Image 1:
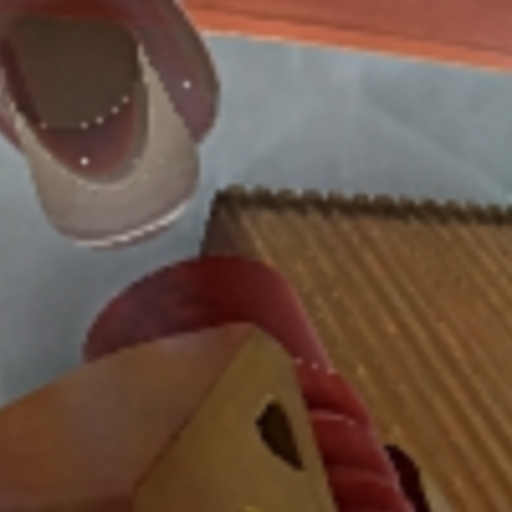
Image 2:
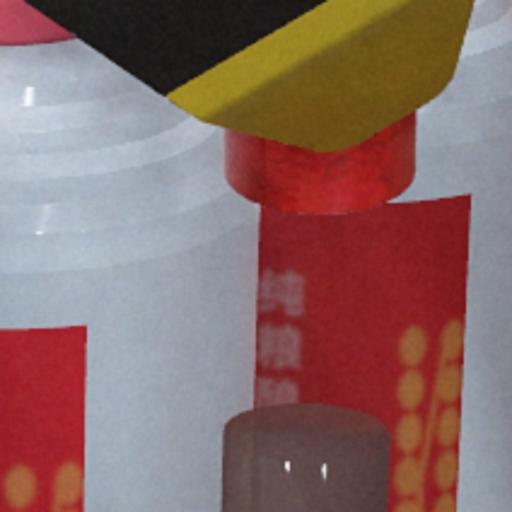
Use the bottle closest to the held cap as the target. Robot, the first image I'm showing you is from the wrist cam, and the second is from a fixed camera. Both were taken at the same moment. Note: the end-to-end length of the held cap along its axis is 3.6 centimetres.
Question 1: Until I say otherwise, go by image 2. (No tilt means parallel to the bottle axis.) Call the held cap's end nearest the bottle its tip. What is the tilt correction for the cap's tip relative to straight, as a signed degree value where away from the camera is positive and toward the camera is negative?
-8.1°
